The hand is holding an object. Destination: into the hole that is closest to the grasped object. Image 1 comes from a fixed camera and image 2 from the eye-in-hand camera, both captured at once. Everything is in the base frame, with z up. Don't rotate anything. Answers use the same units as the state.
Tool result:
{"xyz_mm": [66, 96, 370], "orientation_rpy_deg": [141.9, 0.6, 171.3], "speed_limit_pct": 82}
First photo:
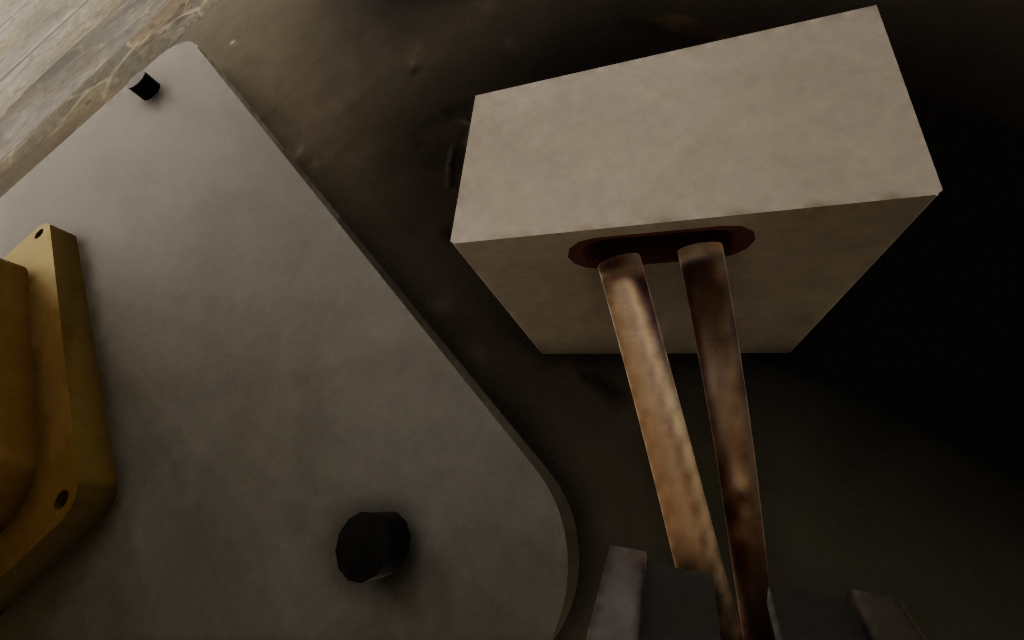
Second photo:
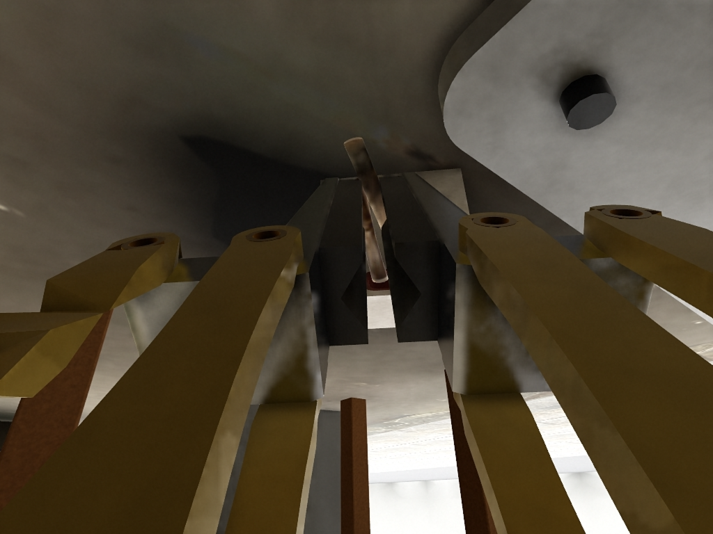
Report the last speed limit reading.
82%
